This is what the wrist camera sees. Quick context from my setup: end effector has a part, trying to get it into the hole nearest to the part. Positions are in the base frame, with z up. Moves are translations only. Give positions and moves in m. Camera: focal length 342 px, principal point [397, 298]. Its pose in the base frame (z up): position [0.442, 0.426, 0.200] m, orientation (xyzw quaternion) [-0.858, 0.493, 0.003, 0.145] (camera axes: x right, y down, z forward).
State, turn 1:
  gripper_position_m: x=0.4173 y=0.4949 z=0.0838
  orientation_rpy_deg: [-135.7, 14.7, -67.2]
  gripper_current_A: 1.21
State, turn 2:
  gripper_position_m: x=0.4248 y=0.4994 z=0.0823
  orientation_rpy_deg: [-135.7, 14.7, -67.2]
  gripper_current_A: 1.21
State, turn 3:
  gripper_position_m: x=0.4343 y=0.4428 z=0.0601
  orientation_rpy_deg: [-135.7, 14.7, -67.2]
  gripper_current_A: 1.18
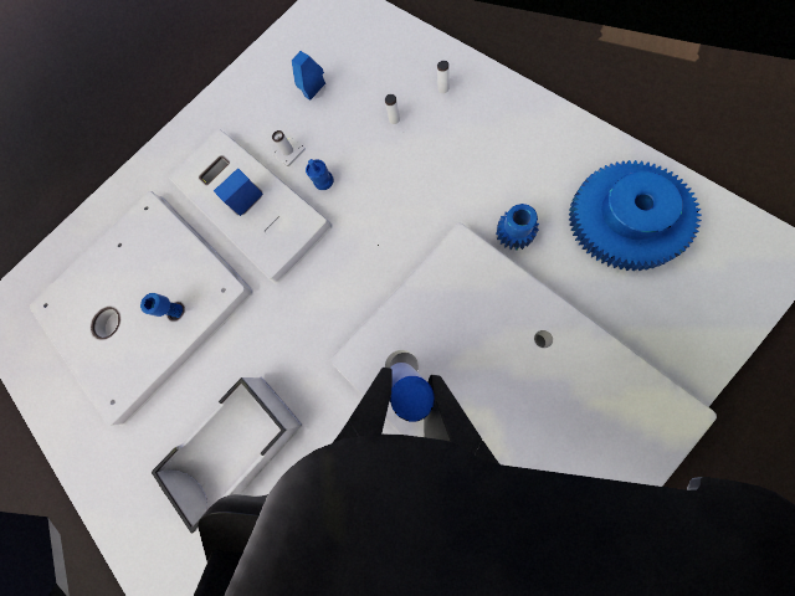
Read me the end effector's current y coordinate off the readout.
0.4428 m

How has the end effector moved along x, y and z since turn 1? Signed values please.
x=0.0170 y=-0.0521 z=-0.0237

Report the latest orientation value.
[-135.7, 14.7, -67.2]

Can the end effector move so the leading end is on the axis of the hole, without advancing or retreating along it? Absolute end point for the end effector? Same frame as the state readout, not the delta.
x=0.4391 y=0.4472 z=0.0601
